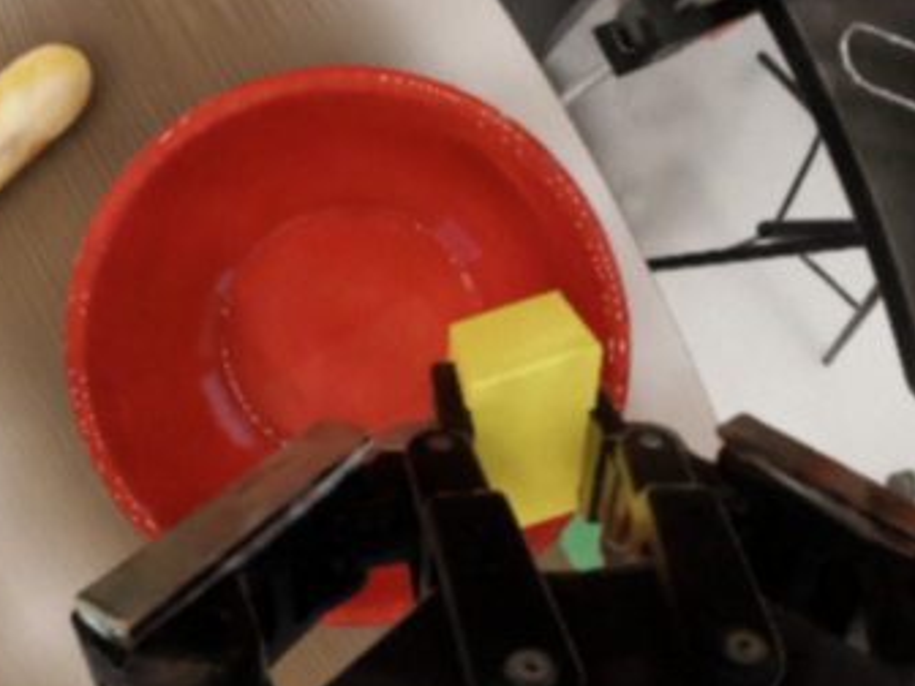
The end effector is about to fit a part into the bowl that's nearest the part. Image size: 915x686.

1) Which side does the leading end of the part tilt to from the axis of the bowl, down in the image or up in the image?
Up
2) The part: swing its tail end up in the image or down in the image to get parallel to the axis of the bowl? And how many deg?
13 degrees up
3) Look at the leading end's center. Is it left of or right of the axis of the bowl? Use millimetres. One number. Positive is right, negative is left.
+41.8
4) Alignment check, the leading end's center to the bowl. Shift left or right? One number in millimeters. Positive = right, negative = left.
-41.8
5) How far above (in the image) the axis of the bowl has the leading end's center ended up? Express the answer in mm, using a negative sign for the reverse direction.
-1.8
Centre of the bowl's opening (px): (337, 366)
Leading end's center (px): (499, 379)
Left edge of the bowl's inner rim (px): (79, 362)
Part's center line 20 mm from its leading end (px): (511, 416)
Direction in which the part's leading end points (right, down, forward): [0.05, -0.34, 0.94]
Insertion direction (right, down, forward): [0.05, -0.12, 0.99]
